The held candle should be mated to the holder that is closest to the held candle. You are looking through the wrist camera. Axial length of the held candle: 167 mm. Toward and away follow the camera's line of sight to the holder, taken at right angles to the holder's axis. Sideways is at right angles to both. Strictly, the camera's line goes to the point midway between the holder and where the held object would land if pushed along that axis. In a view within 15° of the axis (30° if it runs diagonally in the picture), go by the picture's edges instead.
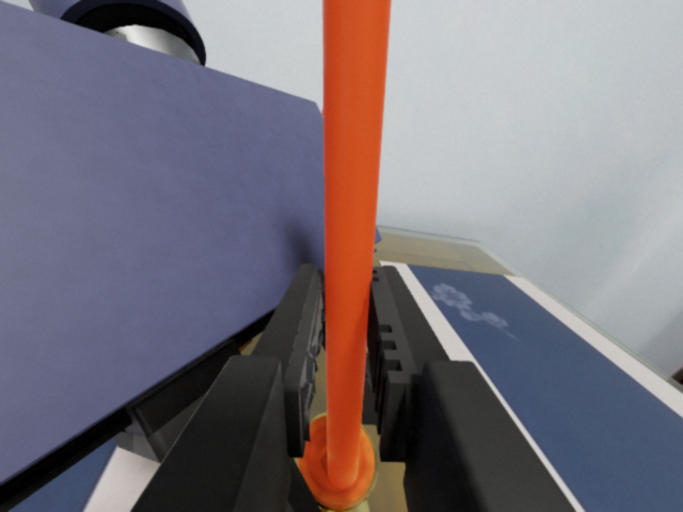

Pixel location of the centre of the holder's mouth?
(337, 453)
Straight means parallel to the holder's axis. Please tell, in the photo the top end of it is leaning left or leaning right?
left
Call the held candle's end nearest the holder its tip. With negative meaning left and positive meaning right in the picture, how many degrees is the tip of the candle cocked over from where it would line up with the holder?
11°
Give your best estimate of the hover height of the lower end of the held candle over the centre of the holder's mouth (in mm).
1 mm
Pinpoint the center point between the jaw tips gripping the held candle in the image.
(347, 292)
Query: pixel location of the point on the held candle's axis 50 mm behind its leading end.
(345, 383)
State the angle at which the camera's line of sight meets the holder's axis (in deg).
28°
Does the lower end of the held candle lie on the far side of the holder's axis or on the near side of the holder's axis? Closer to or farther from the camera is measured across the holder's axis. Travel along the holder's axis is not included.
Near side
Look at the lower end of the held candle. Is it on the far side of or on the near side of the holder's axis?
Near side
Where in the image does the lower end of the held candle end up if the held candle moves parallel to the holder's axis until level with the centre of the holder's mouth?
(341, 472)
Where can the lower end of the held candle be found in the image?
(342, 471)
